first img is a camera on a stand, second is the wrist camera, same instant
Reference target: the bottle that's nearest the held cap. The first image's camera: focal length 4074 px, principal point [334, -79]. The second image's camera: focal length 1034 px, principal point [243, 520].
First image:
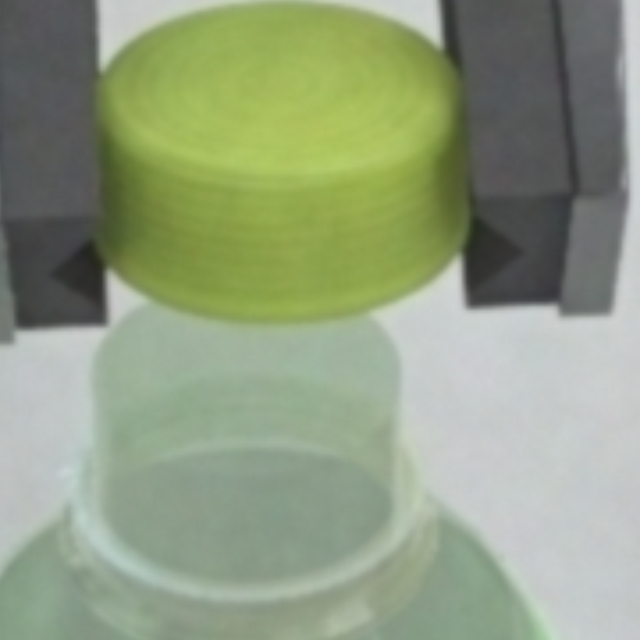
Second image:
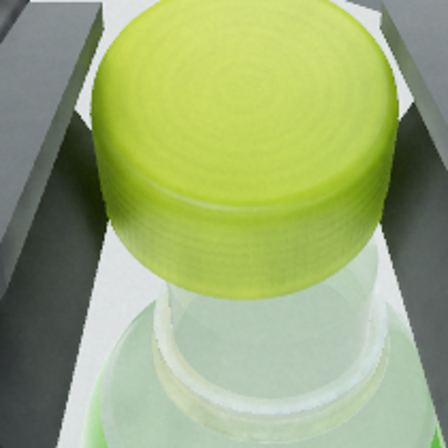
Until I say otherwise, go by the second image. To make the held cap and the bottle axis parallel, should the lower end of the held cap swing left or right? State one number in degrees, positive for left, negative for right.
0

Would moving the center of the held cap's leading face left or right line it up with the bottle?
right

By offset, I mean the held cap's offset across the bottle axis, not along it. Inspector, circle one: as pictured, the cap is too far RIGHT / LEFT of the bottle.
Left

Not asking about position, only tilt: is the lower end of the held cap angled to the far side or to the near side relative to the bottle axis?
far side

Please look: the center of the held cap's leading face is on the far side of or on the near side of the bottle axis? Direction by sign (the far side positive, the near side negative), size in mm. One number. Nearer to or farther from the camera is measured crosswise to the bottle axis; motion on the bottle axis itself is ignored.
-1.7

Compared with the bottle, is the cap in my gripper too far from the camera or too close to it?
It's too close to the camera.
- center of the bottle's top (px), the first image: [246, 373]
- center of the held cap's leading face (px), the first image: [280, 221]
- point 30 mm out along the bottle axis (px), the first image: [240, 73]
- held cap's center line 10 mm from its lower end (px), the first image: [278, 114]
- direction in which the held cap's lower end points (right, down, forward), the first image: [0.01, 0.89, 0.47]
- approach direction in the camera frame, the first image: [0.00, 0.84, 0.54]
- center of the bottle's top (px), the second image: [271, 256]
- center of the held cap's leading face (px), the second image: [244, 178]
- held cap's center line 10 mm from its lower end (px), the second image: [244, 110]
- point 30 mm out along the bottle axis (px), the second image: [275, 39]
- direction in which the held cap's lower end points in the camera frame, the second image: [0.00, 0.36, 0.93]
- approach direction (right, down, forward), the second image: [0.01, 0.45, 0.89]
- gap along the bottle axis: 14.2 mm
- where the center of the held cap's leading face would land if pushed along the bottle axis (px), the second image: [246, 267]
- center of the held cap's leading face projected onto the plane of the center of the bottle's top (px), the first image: [282, 358]

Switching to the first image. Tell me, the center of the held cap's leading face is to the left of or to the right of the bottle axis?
right

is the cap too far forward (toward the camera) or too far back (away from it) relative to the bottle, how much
too far back, 1.8 mm

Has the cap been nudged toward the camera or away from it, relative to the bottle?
Away from it
